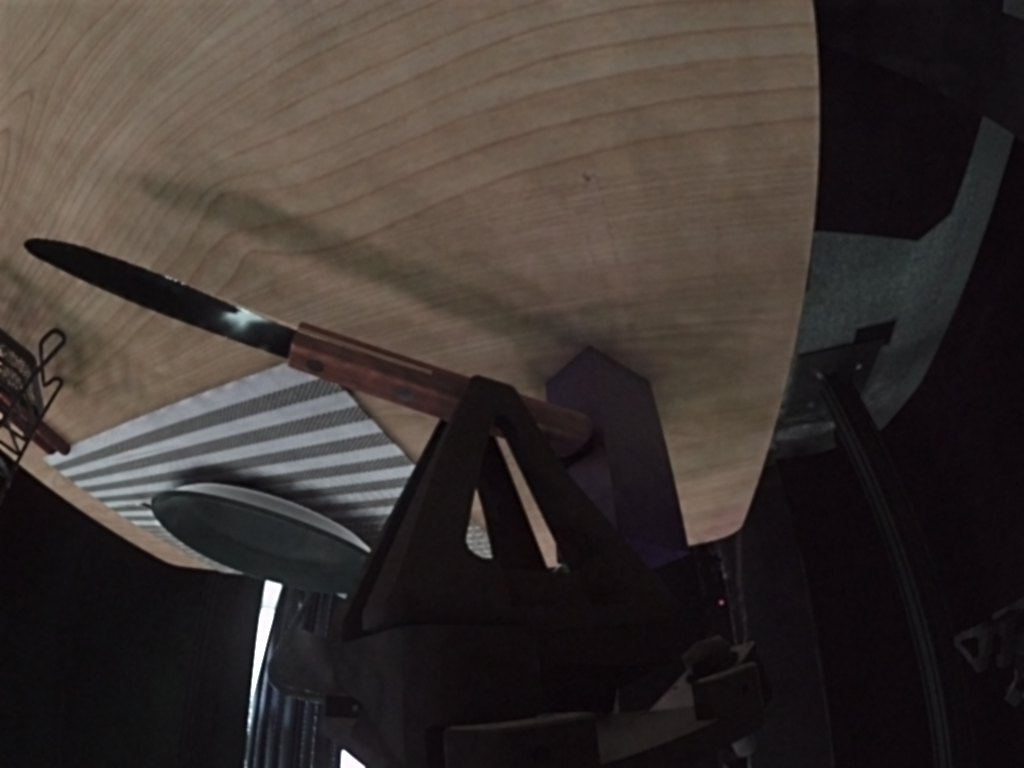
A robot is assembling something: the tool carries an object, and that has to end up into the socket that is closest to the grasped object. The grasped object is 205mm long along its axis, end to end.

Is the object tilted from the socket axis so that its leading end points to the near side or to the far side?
near side

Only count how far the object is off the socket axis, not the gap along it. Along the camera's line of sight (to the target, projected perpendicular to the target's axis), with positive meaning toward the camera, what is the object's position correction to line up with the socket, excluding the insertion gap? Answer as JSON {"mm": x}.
{"mm": -3.3}

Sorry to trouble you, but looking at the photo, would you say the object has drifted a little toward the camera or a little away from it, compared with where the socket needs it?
toward

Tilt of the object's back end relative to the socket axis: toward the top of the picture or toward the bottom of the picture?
down

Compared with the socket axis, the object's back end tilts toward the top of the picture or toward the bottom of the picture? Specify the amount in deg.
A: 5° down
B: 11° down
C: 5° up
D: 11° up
A
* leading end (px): (581, 438)
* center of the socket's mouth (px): (575, 448)
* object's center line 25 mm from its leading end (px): (519, 418)
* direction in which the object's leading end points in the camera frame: [0.87, 0.31, 0.39]
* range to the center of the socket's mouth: 15.9 cm
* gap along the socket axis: 1.8 mm
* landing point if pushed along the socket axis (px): (585, 440)
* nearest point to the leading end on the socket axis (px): (571, 447)
